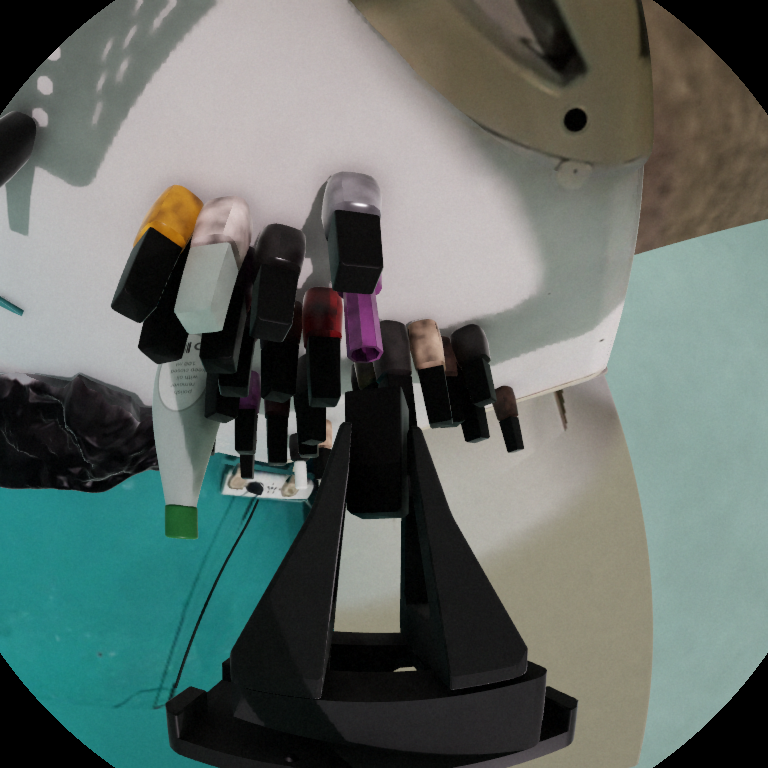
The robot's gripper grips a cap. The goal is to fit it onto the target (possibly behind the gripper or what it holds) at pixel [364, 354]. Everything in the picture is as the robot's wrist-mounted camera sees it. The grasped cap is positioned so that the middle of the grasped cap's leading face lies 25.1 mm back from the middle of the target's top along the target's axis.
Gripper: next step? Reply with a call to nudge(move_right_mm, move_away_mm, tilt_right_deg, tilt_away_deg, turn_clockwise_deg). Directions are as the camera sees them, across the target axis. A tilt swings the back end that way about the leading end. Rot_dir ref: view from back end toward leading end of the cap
nudge(-3.1, 8.8, 6, 7, 0)
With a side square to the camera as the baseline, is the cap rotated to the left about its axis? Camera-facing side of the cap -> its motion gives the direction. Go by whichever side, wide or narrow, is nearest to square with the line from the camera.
yes
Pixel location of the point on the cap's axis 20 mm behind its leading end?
[378, 455]
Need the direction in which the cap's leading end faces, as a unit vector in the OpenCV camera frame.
[-0.01, -0.85, 0.52]
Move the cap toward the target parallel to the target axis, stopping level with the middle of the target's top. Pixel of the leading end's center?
[371, 342]
